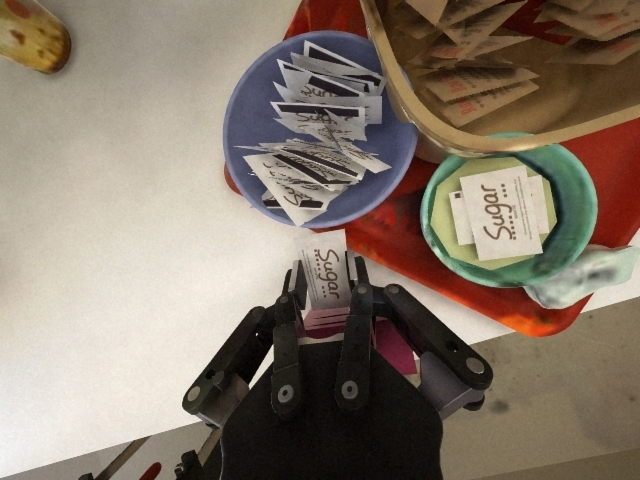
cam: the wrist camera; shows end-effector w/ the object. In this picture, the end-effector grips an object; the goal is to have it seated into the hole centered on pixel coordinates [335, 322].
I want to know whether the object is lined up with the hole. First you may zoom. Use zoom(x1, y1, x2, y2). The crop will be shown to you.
zoom(270, 200, 420, 350)
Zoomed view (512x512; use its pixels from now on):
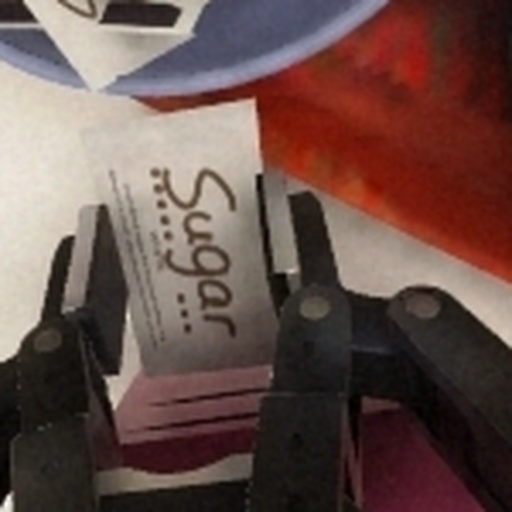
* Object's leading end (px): [212, 371]
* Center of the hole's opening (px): [224, 418]
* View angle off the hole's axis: 69°
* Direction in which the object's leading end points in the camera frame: [0.18, 0.98, 0.11]
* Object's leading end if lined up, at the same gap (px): [221, 404]
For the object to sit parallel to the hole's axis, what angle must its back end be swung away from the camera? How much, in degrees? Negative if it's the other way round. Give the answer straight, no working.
7
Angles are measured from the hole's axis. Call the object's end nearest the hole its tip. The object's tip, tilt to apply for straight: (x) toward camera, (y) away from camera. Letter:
x
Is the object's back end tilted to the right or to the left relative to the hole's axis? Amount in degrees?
1° right
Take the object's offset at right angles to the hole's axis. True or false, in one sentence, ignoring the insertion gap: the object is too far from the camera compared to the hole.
True, it is too far from the camera.
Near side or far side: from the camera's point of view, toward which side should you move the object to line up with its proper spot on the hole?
Near side
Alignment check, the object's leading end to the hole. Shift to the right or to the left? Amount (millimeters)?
1 mm right
